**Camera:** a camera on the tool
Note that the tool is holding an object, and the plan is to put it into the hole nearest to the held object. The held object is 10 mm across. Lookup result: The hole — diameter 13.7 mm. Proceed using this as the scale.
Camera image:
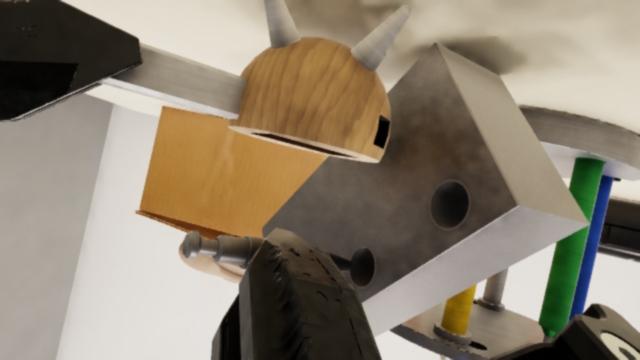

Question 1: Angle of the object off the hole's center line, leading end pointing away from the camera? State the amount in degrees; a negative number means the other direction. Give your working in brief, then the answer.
Leading end at [349, 265]
50 mm back along its center line: [209, 247]
If it were straight, that would be at [210, 251]
The difference has a component of 2.1 px further from the camera
At about 1.21 px/mm, that's 2.1 / 1.21 = 1.7 mm
Its rear end leans asin(1.7 / 50) = 2° that way, so its leading end points nearer to the camera
So: -2
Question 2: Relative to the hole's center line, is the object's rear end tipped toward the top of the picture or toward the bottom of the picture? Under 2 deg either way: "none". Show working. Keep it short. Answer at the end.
Leading end at [349, 265]
50 mm back along its center line: [209, 247]
If it were straight, that would be at [210, 251]
The difference has a component of 4.4 px toward the top of the picture
At about 3.55 px/mm, that's 4.4 / 3.55 = 1.2 mm
Its rear end leans asin(1.2 / 50) = 1° that way, so its leading end points toward the bottom of the picture
So: none
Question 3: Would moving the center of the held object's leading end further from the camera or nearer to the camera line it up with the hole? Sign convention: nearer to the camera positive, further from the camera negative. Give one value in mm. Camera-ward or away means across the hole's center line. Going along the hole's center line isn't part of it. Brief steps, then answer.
Leading end at [349, 265], hole at [361, 266]
Gap along the axis ≈ 5.4 mm
Pushed straight in, it lands at [361, 266]
Its miss has a component of 0.9 px further from the camera
Scale that way ≈ 1.81 px/mm
Offset = 0.9 / 1.81 = 0.5 mm
So: 0.5
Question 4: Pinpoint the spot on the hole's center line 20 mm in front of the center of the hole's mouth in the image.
[314, 262]
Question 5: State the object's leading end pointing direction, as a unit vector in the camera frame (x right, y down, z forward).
[0.84, 0.21, 0.50]
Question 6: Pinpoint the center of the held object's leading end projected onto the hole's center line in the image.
[349, 265]
